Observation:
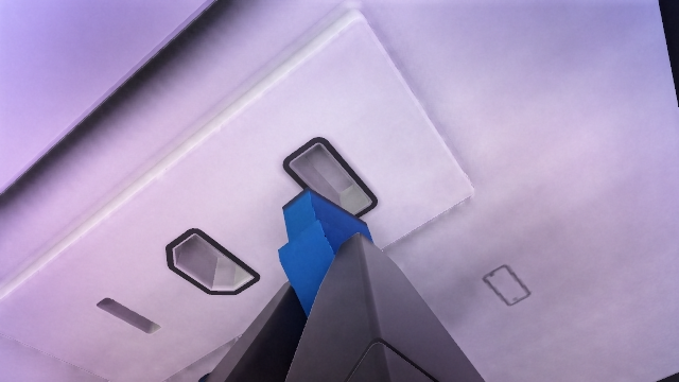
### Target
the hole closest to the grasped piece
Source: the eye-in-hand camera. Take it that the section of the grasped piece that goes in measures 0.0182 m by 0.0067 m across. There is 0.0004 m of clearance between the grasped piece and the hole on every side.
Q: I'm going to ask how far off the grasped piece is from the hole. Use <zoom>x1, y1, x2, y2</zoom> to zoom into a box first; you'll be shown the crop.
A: <zoom>220, 100, 400, 280</zoom>
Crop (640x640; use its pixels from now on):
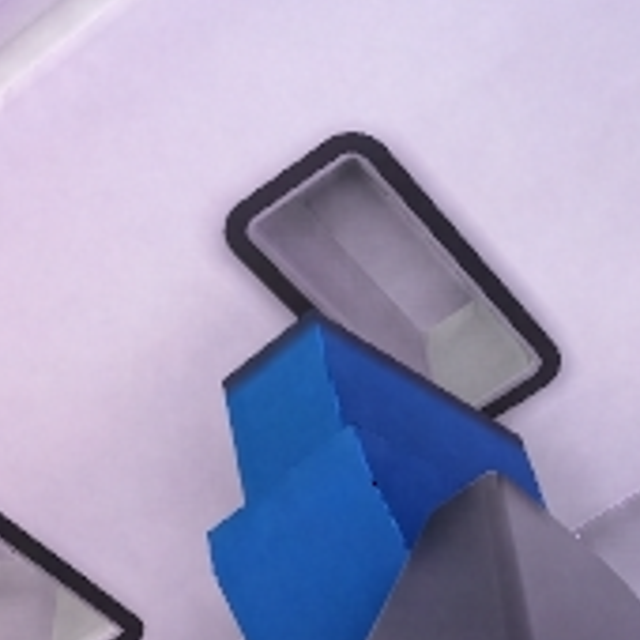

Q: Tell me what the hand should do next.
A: Swing the grasped piece's rear end 5° left and 13° closer to the camera, pivoting on its leading end. Roll it 7° clockwise, as seen from its rear end. Shift the grasped piece 2 mm right. Then push it straight in.

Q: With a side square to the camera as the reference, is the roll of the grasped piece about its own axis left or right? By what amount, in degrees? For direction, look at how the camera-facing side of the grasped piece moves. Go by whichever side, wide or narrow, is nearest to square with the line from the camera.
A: left, 31°
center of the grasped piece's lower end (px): x=380, y=410
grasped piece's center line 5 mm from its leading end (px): x=400, y=481
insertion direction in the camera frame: [-0.12, -0.56, 0.82]
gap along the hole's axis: 10 mm
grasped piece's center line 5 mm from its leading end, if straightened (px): x=389, y=469
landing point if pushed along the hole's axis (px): x=365, y=311
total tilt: 14°
